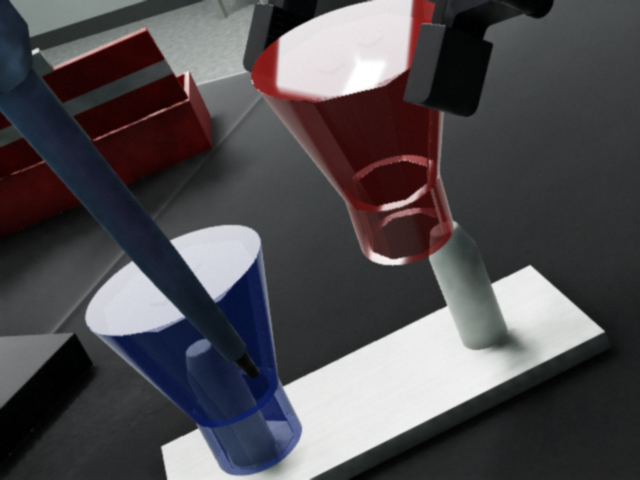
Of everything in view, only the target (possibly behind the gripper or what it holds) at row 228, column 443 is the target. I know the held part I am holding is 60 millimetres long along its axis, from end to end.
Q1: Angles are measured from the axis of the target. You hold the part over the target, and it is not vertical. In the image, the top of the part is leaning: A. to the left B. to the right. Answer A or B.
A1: B

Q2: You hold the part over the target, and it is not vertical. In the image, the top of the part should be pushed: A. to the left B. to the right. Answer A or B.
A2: A

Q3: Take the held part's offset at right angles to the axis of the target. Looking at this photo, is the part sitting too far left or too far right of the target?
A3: It's sitting too far left.

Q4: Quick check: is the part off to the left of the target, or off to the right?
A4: It's off to the left.

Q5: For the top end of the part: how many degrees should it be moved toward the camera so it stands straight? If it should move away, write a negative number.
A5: -8°

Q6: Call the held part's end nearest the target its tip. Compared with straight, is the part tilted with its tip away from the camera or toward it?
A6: It's tilted with its tip away from the camera.

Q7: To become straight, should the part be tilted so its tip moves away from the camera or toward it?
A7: It should be tilted so its tip moves toward the camera.

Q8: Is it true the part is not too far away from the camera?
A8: Yes
